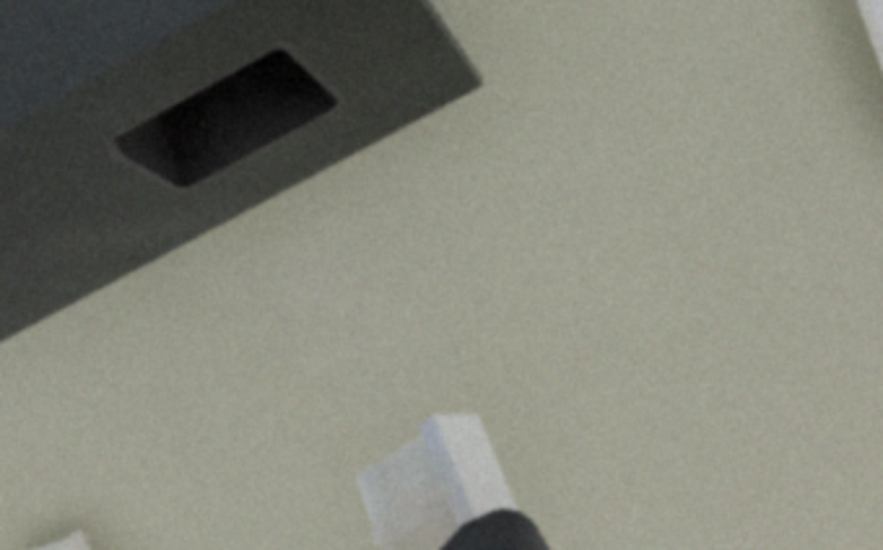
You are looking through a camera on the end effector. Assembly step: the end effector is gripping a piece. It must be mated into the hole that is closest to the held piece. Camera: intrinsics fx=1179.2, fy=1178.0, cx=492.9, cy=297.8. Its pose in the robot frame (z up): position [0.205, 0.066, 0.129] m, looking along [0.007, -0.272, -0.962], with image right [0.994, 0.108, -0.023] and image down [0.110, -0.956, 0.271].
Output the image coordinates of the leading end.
[411, 440]
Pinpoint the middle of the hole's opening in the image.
[228, 123]
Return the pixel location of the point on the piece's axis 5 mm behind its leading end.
[440, 515]
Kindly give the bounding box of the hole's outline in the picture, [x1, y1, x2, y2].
[104, 46, 341, 190]
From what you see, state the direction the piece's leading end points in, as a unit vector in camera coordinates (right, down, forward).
[-0.38, -0.87, 0.33]
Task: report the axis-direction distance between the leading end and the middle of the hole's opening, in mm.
22.8
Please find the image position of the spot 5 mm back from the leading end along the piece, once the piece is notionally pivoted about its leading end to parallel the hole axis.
[442, 515]
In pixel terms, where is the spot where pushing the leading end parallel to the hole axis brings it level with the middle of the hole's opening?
[286, 133]
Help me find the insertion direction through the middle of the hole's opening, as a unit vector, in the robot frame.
[-0.48, 0.71, -0.51]
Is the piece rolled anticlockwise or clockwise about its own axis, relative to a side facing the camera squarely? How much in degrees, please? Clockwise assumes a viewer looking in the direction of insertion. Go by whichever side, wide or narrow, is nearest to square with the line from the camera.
35° anticlockwise
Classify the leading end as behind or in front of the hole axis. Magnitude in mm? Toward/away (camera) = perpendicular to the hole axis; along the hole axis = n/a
3.9 mm behind
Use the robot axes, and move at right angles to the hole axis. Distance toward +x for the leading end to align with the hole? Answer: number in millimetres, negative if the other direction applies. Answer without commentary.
-3.0
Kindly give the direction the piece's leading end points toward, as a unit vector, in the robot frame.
[-0.47, 0.70, -0.54]
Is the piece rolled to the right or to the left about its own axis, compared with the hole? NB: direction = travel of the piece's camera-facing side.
Left
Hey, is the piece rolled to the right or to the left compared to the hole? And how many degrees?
20° left
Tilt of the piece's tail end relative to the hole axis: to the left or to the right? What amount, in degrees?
1° left
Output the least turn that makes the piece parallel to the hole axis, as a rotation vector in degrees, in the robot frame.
[2, 1, 0]
